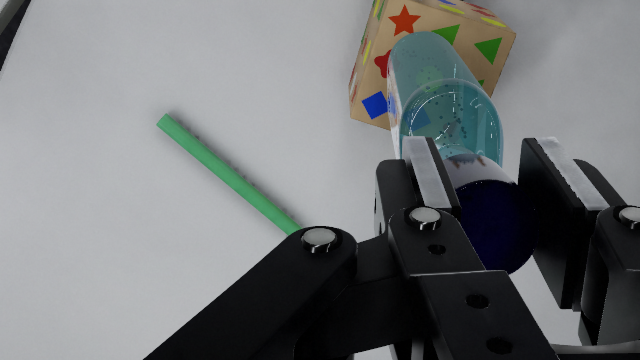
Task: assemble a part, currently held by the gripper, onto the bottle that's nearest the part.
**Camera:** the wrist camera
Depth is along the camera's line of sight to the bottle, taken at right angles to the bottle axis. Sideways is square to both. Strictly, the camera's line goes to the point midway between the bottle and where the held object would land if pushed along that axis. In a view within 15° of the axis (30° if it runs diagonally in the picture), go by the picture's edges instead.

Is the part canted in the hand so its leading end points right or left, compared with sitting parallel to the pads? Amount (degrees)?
right, 2 degrees
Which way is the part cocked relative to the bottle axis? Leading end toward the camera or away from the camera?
away
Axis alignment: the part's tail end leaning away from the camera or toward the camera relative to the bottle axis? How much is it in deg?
toward, 7 degrees
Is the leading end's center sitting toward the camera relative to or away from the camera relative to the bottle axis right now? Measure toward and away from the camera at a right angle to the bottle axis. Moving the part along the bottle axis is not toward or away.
toward
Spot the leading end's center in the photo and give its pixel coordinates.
x=465, y=196
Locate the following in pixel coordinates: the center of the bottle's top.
x=456, y=171
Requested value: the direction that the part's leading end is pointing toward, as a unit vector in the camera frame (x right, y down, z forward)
[0.03, -0.26, 0.96]
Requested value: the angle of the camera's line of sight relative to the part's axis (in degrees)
19 degrees
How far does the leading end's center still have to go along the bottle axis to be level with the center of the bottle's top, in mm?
32.3 mm
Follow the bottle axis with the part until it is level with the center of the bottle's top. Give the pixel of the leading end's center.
x=448, y=151
